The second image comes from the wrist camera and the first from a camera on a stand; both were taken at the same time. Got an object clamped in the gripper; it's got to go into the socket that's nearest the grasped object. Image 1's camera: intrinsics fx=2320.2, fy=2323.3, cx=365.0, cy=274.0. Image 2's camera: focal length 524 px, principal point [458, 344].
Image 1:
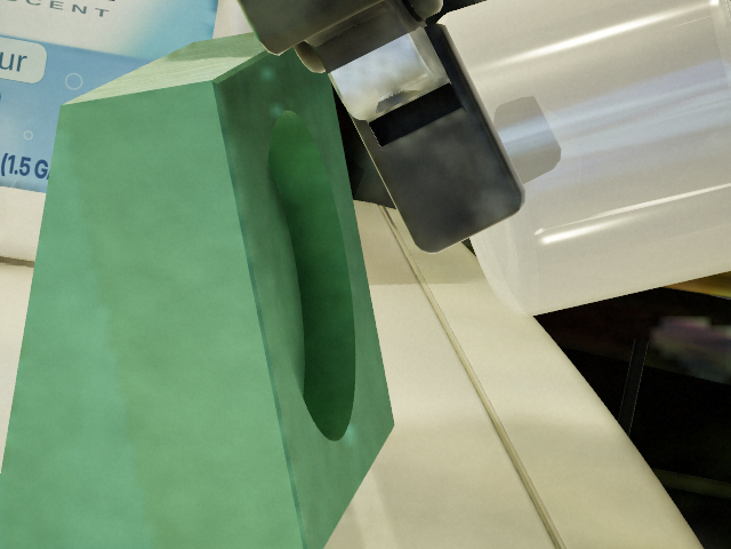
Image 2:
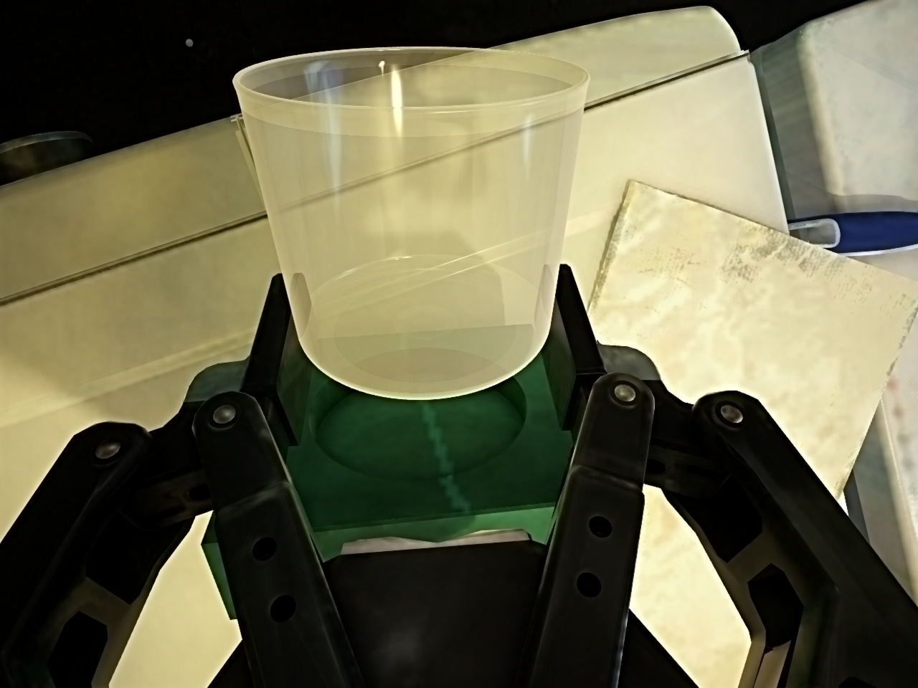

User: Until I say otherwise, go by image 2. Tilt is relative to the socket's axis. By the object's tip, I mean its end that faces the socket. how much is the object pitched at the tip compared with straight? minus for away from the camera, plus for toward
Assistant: -6°
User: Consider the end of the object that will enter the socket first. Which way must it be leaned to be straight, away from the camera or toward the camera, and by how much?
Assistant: Toward the camera, 6°
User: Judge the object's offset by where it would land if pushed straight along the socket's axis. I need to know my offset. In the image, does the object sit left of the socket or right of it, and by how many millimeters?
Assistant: Right of it, 3.1 mm
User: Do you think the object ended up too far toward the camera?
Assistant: Yes
